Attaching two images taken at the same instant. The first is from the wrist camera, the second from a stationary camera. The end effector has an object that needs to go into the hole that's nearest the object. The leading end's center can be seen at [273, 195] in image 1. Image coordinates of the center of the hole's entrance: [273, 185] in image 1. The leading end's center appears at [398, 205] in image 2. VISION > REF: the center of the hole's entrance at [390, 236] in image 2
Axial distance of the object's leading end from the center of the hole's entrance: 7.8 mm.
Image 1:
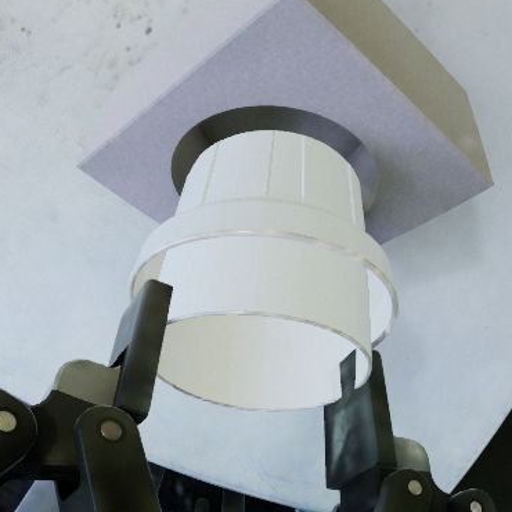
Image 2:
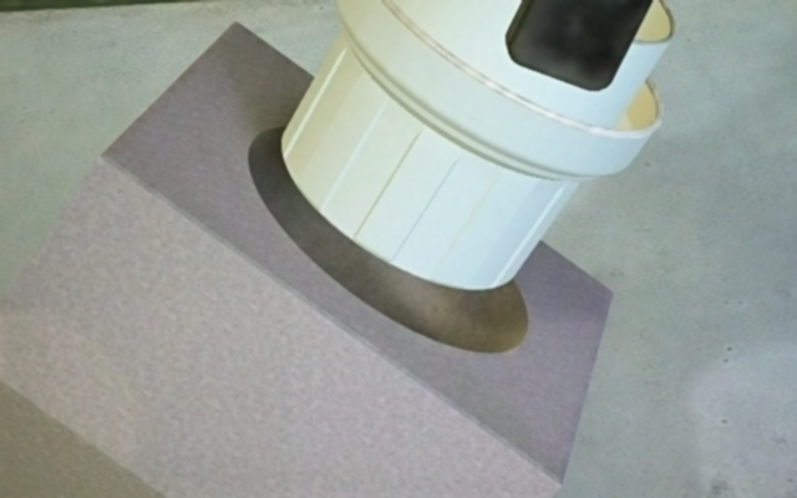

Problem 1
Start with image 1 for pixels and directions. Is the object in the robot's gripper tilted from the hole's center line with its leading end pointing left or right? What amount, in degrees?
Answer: 1° left

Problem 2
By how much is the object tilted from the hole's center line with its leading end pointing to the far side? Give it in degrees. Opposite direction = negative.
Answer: 4

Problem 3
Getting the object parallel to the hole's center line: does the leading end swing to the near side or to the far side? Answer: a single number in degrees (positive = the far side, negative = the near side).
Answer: -4

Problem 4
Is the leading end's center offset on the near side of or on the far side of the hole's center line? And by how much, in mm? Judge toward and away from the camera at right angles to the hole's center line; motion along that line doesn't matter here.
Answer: 4 mm to the near side

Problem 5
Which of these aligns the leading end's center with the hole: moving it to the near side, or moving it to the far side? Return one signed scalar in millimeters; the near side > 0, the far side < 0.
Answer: -4

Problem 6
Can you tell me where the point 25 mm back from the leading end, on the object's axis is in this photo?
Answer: [267, 253]

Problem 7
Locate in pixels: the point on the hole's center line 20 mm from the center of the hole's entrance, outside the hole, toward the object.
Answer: [267, 230]

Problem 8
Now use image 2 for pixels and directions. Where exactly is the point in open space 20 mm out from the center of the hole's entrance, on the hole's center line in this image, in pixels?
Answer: [442, 167]

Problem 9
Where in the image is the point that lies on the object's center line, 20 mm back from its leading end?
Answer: [444, 131]

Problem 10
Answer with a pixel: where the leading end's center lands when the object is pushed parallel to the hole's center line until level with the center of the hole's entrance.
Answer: [378, 232]

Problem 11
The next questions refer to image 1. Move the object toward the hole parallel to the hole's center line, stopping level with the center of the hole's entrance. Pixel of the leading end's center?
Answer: [275, 178]

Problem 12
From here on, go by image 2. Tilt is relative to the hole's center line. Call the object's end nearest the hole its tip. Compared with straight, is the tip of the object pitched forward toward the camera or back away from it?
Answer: The tip is pitched back away from the camera.

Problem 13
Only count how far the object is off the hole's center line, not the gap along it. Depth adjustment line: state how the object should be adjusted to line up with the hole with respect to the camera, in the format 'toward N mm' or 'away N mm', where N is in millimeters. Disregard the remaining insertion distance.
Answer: away 2 mm

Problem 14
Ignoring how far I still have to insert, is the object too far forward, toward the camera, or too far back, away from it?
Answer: It's too far forward.
